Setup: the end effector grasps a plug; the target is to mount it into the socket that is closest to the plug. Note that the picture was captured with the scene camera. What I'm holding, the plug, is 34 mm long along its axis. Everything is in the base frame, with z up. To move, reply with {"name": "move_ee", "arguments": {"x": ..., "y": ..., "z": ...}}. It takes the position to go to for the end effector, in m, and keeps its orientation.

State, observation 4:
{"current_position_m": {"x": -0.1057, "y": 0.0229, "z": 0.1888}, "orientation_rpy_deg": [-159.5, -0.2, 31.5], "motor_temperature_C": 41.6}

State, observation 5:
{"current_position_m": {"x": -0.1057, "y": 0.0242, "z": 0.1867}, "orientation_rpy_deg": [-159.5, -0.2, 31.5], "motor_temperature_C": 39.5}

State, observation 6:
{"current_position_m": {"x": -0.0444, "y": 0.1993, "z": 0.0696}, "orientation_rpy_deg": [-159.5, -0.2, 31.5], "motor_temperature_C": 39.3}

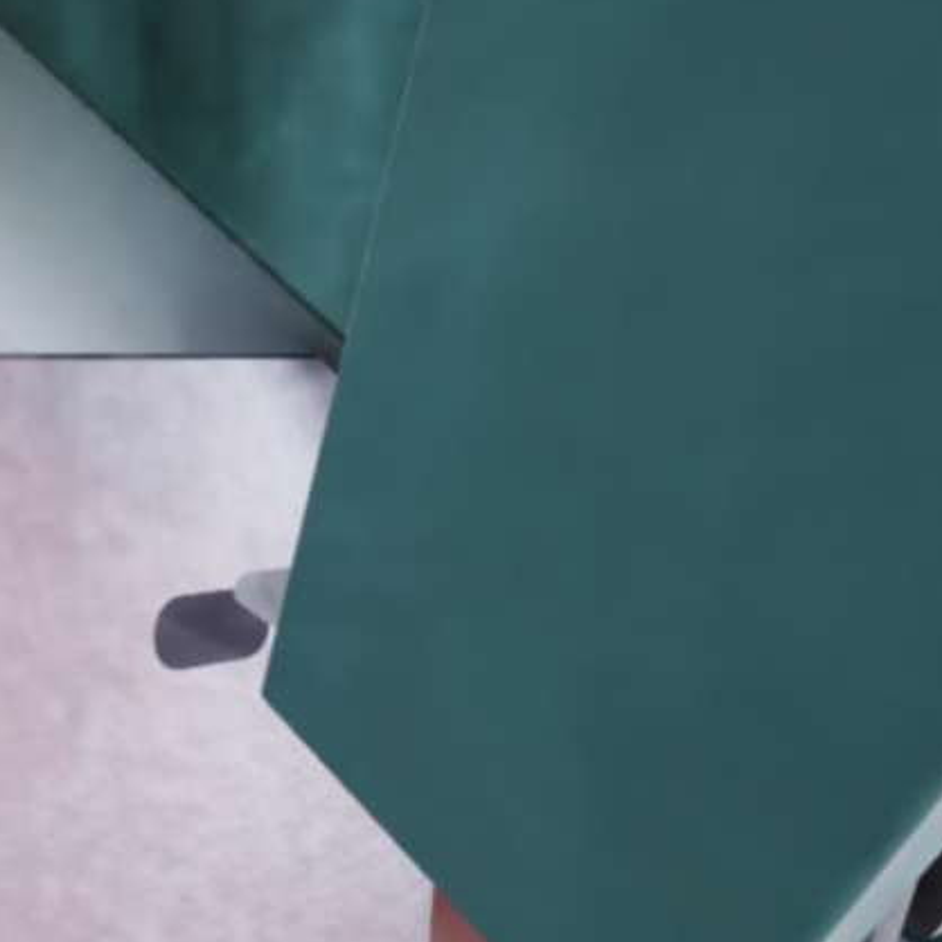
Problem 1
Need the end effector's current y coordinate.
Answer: 0.1993 m
